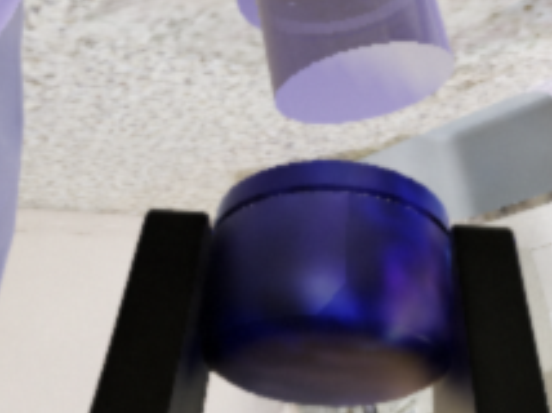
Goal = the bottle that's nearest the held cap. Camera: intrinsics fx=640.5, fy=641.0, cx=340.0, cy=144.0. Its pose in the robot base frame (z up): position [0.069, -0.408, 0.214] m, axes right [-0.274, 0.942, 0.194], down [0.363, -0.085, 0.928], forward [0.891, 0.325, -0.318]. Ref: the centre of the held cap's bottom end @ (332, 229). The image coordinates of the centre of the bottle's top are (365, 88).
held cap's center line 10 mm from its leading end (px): (329, 299)
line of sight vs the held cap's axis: 59.3 degrees
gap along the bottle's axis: 19 mm
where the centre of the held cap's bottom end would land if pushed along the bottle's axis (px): (307, 100)
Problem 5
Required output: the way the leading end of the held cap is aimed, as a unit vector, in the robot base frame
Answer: [0.26, 0.29, -0.92]
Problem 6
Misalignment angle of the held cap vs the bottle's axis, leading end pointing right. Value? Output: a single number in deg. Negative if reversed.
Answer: 10.6
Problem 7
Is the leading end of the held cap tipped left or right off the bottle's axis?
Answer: right
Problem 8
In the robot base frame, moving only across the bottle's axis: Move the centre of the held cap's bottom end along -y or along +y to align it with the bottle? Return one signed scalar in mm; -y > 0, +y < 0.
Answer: -8
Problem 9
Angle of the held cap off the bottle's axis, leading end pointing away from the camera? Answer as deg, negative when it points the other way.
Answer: 20.6
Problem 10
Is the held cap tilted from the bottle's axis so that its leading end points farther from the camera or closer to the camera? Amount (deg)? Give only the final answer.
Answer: 20.6 degrees farther
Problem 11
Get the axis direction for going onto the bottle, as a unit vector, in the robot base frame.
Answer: [0.00, 0.00, -1.00]
